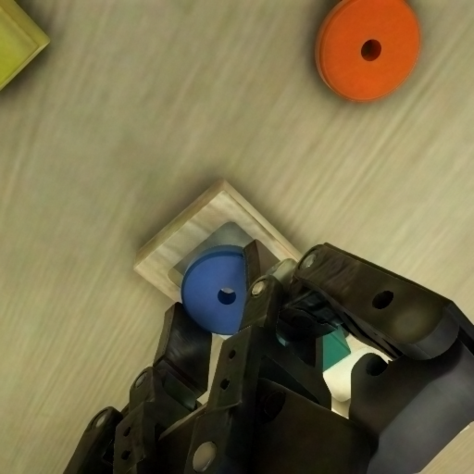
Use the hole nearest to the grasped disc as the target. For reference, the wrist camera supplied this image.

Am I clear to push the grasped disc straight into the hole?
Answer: No. Tilt the grasped disc's back end 7 degrees to the right and 10 degrees away from the viewer, pivoting on its leading end. Move the grasped disc 1.6 mm away from the viewer. Then push it straight in.
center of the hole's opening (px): (227, 274)
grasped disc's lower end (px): (228, 285)
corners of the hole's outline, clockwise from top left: (163, 274), (230, 217), (289, 273), (224, 323)
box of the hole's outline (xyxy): [163, 217, 289, 323]
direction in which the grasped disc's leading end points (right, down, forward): [0.06, -0.34, 0.94]
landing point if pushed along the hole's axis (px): (226, 271)
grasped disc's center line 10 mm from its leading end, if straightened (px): (230, 299)
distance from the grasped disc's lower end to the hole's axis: 1.6 mm
